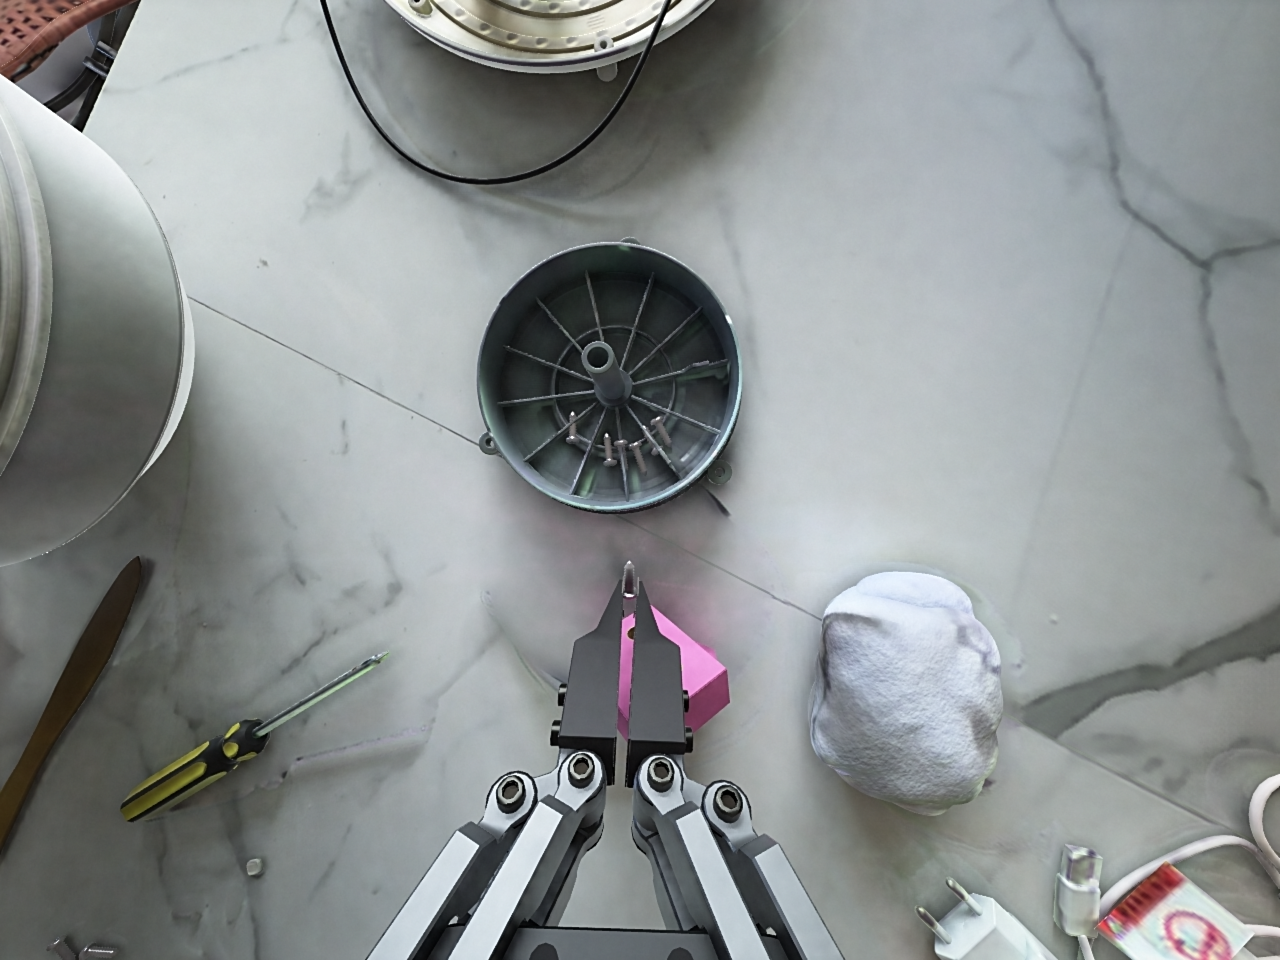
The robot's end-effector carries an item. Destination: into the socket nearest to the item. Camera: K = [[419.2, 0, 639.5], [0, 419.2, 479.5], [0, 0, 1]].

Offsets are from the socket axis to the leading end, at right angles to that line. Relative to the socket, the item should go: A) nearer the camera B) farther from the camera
B
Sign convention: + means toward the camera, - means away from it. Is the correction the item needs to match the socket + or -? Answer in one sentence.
The correction is -.
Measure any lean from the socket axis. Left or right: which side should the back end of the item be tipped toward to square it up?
Left
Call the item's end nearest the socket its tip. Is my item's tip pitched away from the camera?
Yes.
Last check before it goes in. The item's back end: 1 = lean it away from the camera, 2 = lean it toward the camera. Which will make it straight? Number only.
1
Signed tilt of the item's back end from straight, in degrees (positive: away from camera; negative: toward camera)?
-3°
